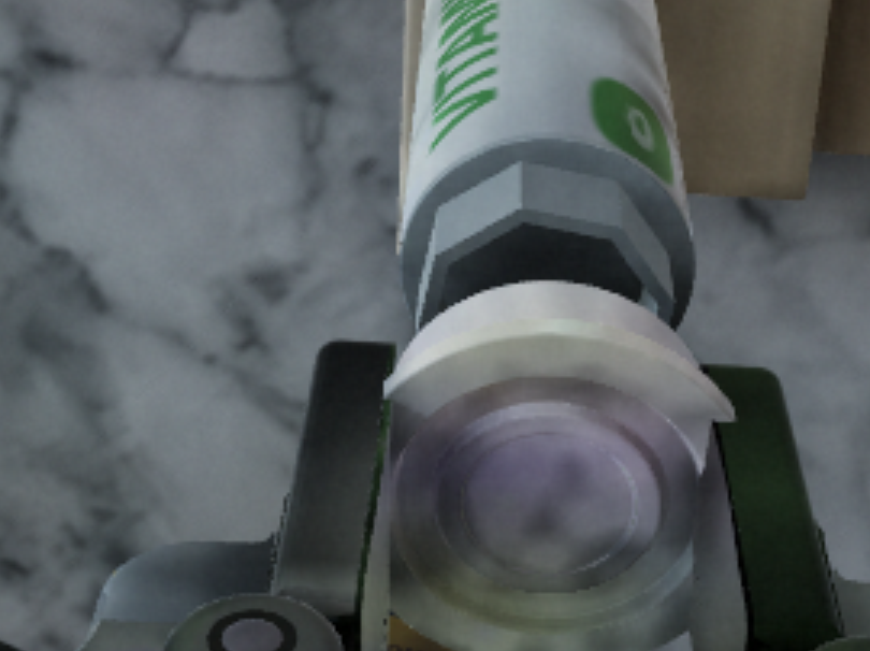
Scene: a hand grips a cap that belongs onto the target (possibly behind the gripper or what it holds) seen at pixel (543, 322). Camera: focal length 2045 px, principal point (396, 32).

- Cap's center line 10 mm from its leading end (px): (548, 486)
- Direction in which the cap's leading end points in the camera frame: [0.06, -0.43, 0.90]
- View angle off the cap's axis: 36 degrees

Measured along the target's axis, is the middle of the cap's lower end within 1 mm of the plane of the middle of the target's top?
No
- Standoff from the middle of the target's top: 7.2 mm
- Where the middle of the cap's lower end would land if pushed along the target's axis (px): (546, 371)

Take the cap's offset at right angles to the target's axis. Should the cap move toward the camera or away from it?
toward

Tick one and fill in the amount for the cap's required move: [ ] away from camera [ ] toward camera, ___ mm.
Toward camera, 5.2 mm

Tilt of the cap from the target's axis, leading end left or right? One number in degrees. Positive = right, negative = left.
0

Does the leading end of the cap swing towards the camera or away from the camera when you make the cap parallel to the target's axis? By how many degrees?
Away, 2 degrees
